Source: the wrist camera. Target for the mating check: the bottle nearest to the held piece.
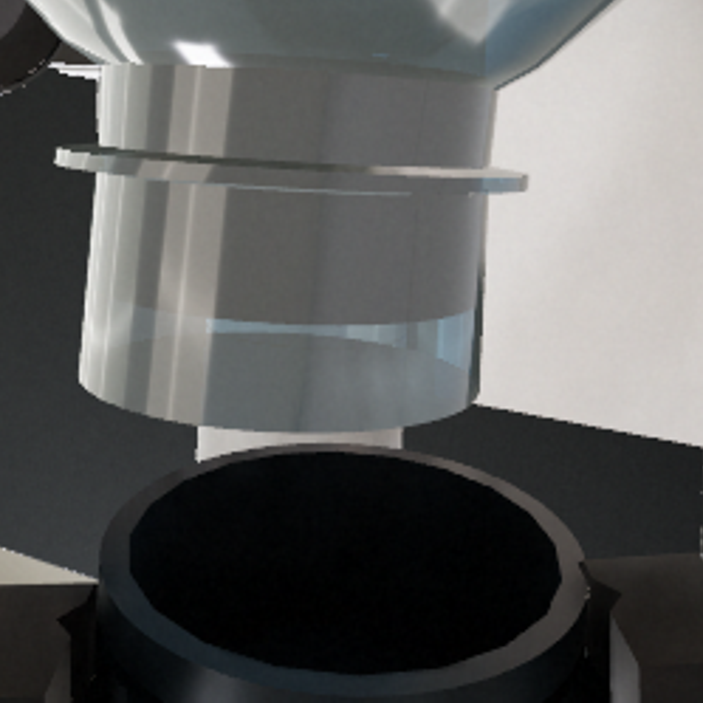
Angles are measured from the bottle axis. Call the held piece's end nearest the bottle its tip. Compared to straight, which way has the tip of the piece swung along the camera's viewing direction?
Toward the camera
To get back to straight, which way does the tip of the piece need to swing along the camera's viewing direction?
Away from the camera
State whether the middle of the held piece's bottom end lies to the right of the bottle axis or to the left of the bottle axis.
right
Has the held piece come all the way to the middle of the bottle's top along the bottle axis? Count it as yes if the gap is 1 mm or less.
no
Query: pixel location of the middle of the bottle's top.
x=282, y=373
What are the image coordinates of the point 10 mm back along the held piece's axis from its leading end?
x=338, y=660
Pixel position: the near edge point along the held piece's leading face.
x=347, y=696
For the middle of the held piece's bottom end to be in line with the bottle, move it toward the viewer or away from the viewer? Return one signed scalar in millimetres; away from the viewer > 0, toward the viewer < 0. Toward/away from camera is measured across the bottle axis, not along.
0
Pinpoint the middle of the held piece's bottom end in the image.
x=345, y=538
